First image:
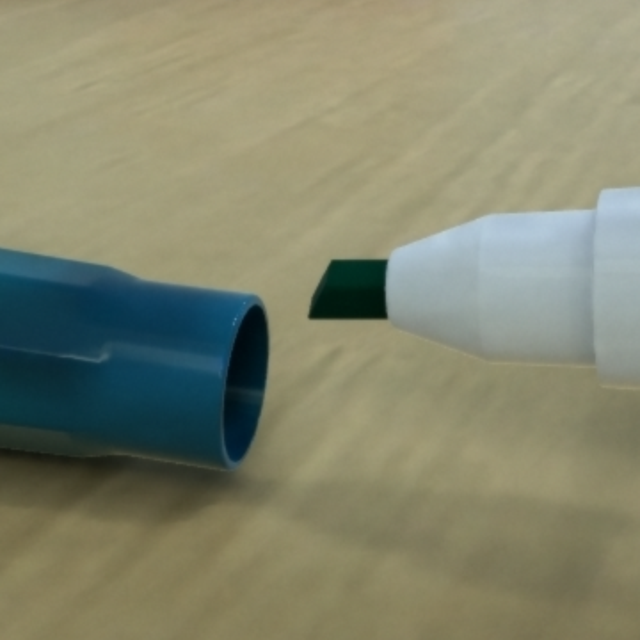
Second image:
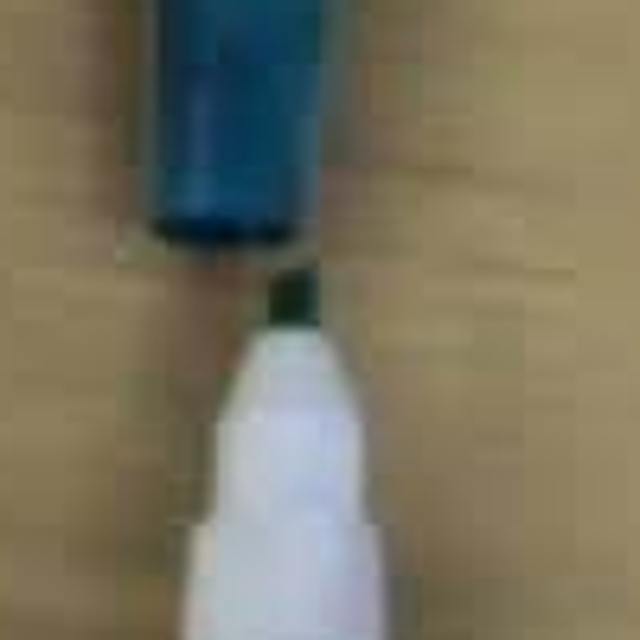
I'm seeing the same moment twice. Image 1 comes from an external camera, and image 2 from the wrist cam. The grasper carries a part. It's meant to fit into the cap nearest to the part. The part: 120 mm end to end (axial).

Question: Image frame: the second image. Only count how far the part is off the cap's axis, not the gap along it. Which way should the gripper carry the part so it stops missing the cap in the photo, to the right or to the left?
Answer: It should carry it to the left.

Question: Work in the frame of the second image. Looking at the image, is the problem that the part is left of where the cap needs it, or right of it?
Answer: It's right of it.

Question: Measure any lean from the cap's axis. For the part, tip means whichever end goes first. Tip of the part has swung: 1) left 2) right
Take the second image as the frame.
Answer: 1

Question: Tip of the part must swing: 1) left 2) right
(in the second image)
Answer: 2

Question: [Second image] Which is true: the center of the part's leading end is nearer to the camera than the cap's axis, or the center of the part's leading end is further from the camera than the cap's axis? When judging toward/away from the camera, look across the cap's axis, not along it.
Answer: Nearer

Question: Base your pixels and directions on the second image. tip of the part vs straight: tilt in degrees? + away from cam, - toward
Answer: +7°

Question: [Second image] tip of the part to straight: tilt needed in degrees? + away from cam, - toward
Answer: -7°
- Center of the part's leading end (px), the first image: [306, 296]
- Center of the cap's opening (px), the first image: [246, 383]
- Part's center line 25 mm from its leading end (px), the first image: [610, 295]
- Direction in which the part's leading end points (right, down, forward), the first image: [-0.96, 0.00, 0.26]
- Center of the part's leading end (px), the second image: [298, 260]
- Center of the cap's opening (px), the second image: [224, 233]
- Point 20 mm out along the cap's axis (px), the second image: [210, 456]
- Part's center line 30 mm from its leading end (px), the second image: [288, 598]
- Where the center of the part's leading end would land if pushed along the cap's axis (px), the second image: [300, 222]
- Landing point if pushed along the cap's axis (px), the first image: [268, 291]
